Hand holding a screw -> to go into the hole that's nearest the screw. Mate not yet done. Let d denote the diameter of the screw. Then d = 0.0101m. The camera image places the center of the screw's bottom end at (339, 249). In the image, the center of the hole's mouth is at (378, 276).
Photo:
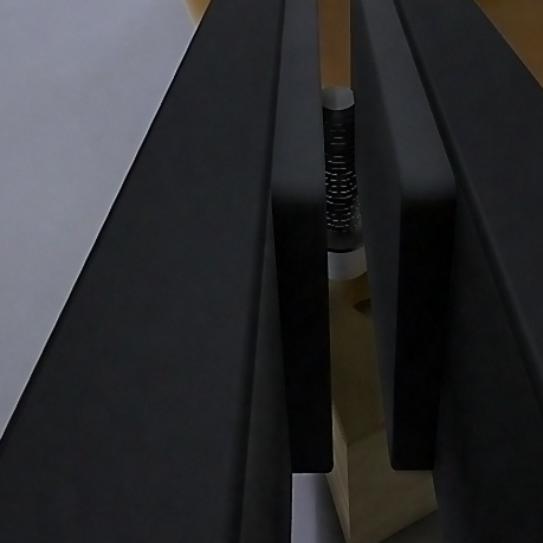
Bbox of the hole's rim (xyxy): [338, 239, 418, 319]
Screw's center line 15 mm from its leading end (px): (337, 166)
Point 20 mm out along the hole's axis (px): (379, 183)
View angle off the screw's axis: 38°
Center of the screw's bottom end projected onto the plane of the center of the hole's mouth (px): (340, 290)

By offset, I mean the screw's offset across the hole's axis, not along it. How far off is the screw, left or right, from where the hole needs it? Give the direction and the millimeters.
5.6 mm left

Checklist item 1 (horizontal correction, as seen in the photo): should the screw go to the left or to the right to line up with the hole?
Right

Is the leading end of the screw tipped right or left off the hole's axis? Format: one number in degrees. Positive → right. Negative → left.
-1

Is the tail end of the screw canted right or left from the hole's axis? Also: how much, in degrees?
1° right

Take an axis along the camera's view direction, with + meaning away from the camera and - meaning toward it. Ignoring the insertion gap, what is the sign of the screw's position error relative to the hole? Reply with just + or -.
-

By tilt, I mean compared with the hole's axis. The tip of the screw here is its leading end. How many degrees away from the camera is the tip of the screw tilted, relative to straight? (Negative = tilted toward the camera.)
-4°

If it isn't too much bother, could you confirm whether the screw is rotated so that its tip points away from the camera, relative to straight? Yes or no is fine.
No
